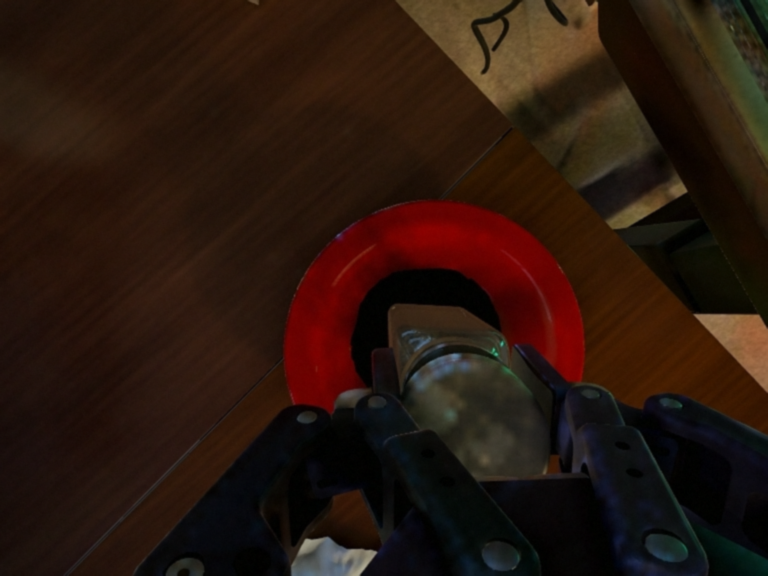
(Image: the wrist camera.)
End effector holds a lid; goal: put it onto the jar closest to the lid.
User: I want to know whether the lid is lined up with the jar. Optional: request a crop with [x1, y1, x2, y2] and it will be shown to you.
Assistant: [330, 270, 600, 540]
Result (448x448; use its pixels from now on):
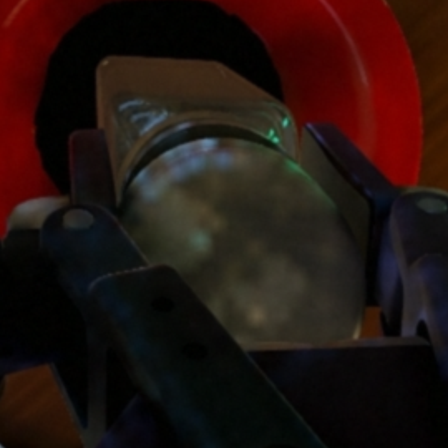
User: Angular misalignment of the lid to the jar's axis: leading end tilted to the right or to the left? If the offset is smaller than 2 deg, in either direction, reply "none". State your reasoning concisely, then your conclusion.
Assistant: Leading end at (229, 263)
10 mm back along its center line: (242, 279)
If it were straight, that would be at (242, 283)
The difference has a component of 0.2 px to the left
At about 5.67 px/mm, that's 0.2 / 5.67 = 0.0 mm
Its tail end leans asin(0.0 / 10) = 0° that way
=> none
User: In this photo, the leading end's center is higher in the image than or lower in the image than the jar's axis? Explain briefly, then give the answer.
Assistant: Leading end at (229, 263), jar at (221, 230)
Gap along the axis ≈ 8.6 mm
Pushed straight on, it lands at (220, 248)
Its miss has a component of 17.6 px toward the bottom of the picture
Scale that way ≈ 4.96 px/mm
Offset = 17.6 / 4.96 = 3.5 mm
=> lower
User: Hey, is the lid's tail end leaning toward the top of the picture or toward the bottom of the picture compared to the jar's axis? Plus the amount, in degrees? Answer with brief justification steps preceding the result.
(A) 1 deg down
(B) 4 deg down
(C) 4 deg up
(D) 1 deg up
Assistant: Leading end at (229, 263)
10 mm back along its center line: (242, 279)
If it were straight, that would be at (242, 283)
The difference has a component of 3.7 px toward the top of the picture
At about 5.64 px/mm, that's 3.7 / 5.64 = 0.7 mm
Its tail end leans asin(0.7 / 10) = 4° that way, so its leading end points toward the bottom of the picture
=> C
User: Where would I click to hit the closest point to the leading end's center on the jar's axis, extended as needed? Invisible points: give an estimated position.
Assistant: (231, 244)
